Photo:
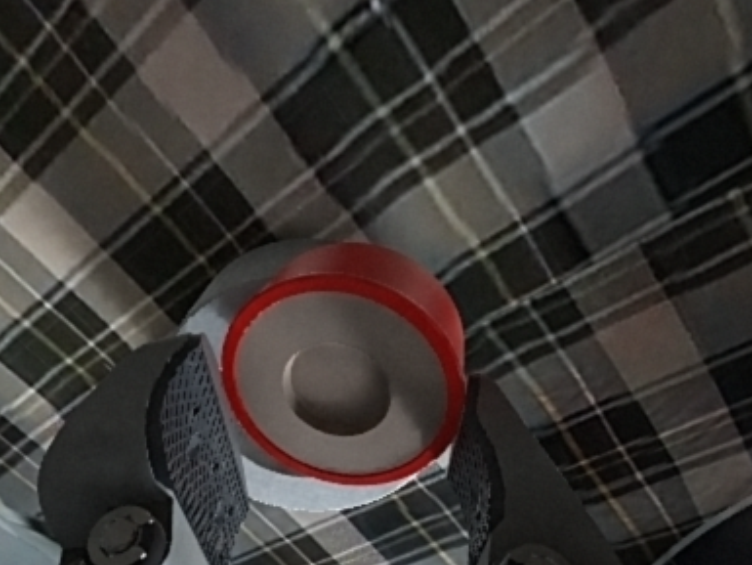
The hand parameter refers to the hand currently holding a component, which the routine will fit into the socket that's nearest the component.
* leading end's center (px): (356, 340)
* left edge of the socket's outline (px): (211, 398)
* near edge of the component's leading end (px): (373, 242)
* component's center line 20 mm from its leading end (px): (339, 382)
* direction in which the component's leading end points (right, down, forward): [0.28, -0.48, 0.83]
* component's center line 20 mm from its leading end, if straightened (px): (353, 385)
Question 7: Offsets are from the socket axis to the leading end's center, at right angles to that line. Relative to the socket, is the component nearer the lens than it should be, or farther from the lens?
Nearer
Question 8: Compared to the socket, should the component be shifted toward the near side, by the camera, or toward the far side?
Toward the far side, 29.1 mm.
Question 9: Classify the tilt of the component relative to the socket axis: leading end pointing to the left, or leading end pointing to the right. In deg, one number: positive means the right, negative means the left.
9
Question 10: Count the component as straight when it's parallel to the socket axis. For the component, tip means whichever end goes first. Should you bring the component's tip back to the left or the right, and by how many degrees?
The left, 9°
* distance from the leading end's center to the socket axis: 31.7 mm
